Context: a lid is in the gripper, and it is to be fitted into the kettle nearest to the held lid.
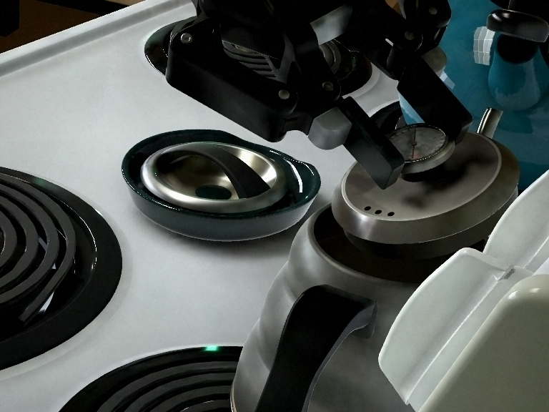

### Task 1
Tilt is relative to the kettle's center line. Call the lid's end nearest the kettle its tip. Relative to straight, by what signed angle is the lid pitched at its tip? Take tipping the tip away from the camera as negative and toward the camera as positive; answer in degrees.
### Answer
-9°

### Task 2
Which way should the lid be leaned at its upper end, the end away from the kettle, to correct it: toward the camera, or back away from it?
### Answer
Back away from it

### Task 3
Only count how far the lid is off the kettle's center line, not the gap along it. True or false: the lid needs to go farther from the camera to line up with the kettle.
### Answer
True

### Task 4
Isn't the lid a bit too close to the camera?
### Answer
Yes

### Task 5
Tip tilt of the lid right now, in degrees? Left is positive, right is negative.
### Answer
-20°

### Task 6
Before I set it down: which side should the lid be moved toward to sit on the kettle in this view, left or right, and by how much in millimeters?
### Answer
Left, 10.0 millimeters

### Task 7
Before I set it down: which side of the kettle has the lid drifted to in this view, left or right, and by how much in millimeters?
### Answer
Right, 10.0 millimeters
